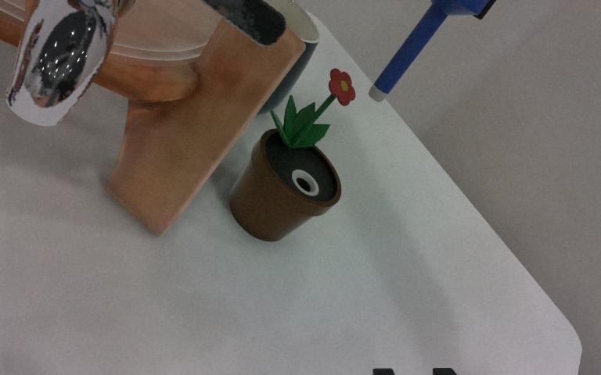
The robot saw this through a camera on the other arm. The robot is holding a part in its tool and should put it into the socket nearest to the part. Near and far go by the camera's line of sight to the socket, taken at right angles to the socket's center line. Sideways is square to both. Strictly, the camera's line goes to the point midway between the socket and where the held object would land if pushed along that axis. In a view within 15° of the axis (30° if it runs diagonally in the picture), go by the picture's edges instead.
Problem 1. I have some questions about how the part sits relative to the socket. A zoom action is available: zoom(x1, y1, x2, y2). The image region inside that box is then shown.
zoom(240, 20, 450, 230)
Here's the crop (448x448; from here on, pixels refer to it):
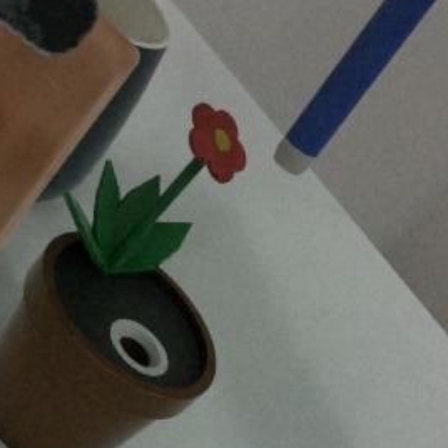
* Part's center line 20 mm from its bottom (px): x=330, y=105
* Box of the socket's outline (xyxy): [119, 327, 158, 366]

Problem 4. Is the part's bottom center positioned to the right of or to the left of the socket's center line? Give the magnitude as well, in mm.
6.0 mm left
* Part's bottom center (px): x=286, y=165

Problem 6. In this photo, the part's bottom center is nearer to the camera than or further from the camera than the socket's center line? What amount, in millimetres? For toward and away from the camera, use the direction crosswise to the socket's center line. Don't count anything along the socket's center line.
8.1 mm further

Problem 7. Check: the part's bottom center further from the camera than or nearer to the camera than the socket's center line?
Further
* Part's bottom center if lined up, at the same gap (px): x=295, y=188
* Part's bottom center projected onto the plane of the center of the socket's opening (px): x=135, y=323
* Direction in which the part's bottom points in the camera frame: [-0.49, 0.67, 0.55]
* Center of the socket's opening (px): x=139, y=346
